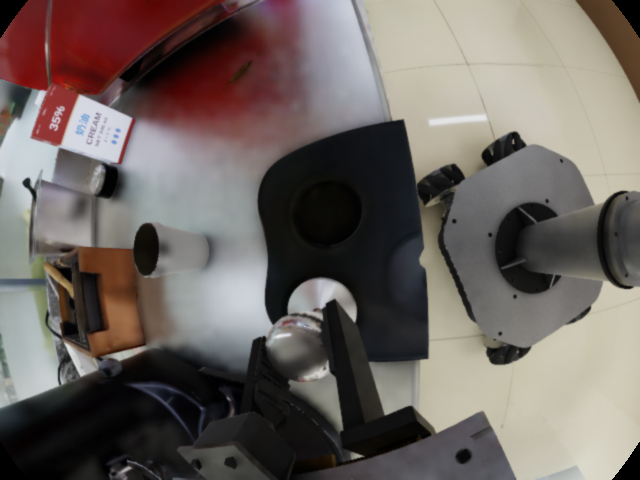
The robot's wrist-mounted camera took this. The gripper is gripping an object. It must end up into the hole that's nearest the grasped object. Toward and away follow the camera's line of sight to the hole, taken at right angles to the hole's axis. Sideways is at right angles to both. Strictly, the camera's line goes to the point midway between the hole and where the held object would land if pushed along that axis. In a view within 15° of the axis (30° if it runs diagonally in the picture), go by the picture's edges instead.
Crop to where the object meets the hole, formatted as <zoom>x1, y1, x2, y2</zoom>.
<zoom>210, 170, 440, 400</zoom>
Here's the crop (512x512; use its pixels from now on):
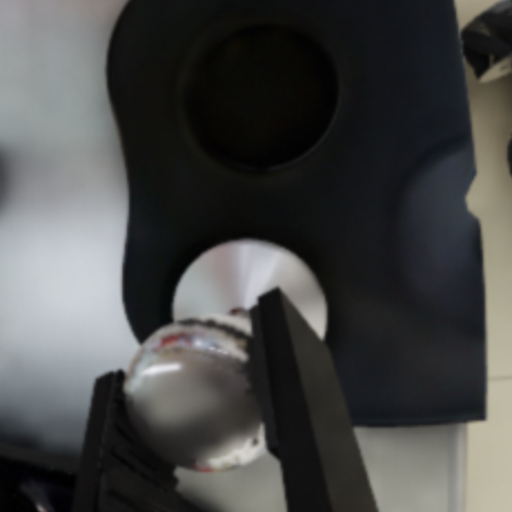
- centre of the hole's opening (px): (234, 319)
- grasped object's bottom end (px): (250, 313)
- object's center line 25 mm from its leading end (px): (238, 335)
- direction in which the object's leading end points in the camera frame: [0.17, -0.04, 0.98]
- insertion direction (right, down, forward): [0.34, 0.06, 0.94]
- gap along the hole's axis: 8.2 mm
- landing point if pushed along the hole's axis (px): (257, 309)
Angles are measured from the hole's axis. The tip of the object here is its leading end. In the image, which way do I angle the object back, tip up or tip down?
Tip down
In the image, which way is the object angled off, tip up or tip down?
Tip up
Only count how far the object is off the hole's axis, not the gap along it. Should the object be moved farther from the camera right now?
Yes
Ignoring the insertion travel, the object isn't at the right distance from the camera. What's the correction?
Move it farther from the camera.
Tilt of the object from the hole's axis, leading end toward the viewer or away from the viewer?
away
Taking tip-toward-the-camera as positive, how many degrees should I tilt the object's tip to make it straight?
5 degrees
